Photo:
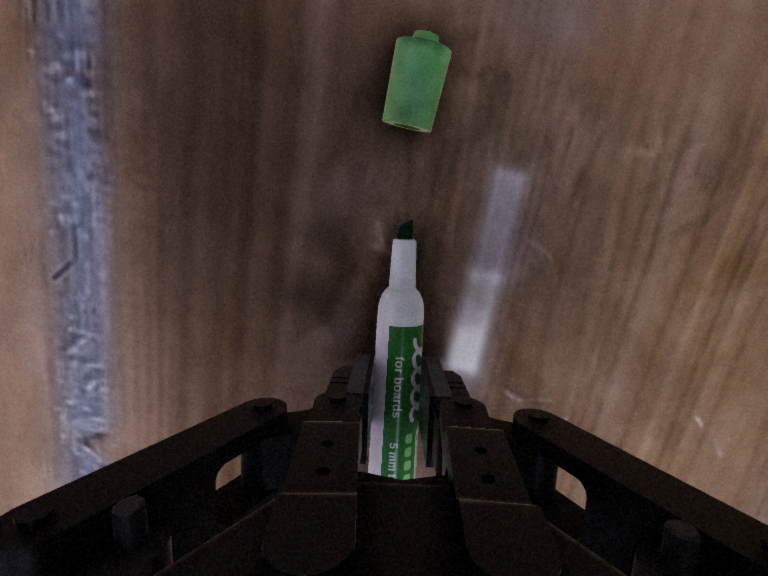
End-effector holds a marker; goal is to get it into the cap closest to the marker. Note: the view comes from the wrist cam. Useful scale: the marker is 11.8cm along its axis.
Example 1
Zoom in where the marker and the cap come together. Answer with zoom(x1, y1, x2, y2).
zoom(270, 20, 530, 280)
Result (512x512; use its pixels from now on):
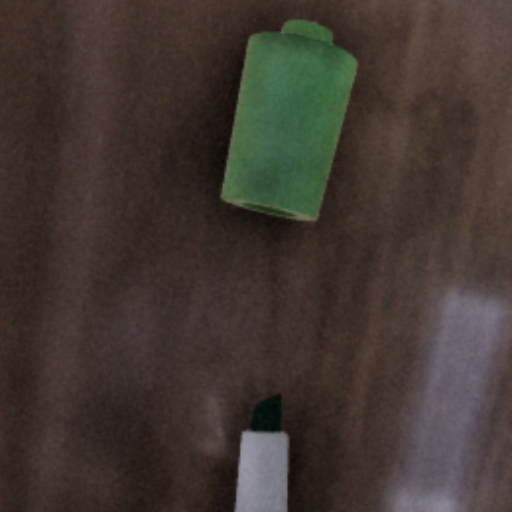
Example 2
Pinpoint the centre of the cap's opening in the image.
(268, 209)
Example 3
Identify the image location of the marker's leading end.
(272, 393)
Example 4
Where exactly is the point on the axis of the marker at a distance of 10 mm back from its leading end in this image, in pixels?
(269, 452)
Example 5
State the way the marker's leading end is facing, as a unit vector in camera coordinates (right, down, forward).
[0.05, -0.99, -0.15]
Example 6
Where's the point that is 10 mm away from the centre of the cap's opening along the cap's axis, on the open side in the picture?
(254, 273)
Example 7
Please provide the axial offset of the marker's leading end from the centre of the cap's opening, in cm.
2.84
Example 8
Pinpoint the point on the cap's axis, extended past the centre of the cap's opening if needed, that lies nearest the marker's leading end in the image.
(230, 384)
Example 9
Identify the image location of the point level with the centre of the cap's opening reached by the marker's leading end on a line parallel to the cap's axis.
(312, 220)
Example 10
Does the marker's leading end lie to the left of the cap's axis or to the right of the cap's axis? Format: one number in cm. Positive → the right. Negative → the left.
+0.72
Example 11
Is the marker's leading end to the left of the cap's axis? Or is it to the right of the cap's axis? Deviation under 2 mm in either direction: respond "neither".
right
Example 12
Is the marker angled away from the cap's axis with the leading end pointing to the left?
yes
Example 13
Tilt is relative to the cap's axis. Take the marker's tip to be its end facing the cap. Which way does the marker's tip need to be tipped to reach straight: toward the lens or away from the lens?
Toward the lens, by 7°.
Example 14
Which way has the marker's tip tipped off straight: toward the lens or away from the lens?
Away from the lens, by 7°.
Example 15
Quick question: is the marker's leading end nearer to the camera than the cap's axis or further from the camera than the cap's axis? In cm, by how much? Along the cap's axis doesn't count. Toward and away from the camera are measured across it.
Can't tell exactly from this view: probably between 0.90 cm nearer and 0.50 cm further. A closer look or another angle would help.
